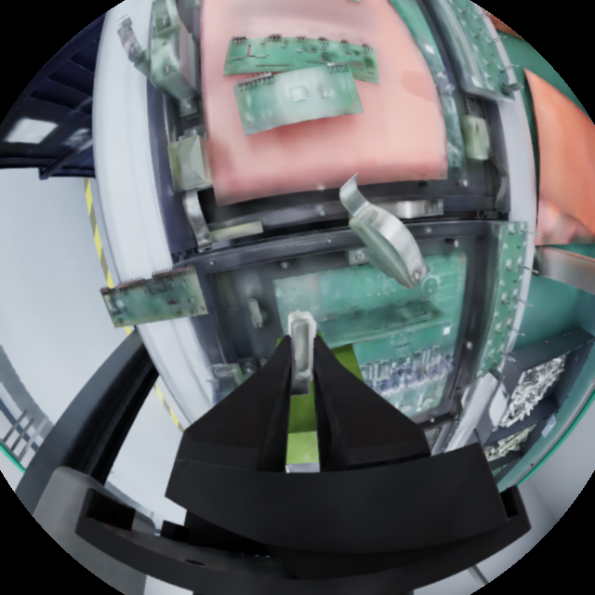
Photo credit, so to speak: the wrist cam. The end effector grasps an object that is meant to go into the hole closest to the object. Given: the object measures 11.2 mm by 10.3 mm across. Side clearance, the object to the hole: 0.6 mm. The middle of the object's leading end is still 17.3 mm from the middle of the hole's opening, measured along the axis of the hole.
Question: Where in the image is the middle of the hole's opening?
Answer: (297, 388)
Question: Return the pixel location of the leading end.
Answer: (301, 376)
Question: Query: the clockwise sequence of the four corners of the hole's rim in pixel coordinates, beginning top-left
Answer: (288, 383), (307, 380), (308, 393), (287, 396)
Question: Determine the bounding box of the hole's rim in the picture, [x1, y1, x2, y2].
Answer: [287, 380, 308, 396]
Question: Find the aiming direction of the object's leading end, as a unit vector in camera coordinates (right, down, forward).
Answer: [0.01, 0.95, 0.32]
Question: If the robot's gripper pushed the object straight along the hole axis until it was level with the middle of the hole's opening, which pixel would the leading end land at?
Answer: (305, 398)
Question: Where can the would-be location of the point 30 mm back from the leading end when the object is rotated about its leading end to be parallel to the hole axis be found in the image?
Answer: (292, 328)
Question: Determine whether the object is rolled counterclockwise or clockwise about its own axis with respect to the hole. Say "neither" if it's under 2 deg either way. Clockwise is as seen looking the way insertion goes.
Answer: counterclockwise
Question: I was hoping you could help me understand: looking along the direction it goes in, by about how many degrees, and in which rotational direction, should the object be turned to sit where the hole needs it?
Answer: 9° clockwise
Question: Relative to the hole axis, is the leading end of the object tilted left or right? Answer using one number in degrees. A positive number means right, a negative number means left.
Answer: -9
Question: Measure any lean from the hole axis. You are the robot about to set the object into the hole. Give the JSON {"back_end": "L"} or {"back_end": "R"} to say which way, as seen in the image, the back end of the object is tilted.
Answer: {"back_end": "R"}
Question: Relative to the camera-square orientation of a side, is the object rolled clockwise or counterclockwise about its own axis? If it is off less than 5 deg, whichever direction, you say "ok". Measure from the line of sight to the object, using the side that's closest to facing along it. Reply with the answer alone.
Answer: counterclockwise
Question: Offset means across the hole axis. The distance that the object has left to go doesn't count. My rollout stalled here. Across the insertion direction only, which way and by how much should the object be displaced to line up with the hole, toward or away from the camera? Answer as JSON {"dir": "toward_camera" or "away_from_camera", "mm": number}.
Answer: {"dir": "away_from_camera", "mm": 9.8}
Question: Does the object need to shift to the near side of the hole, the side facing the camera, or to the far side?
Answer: far
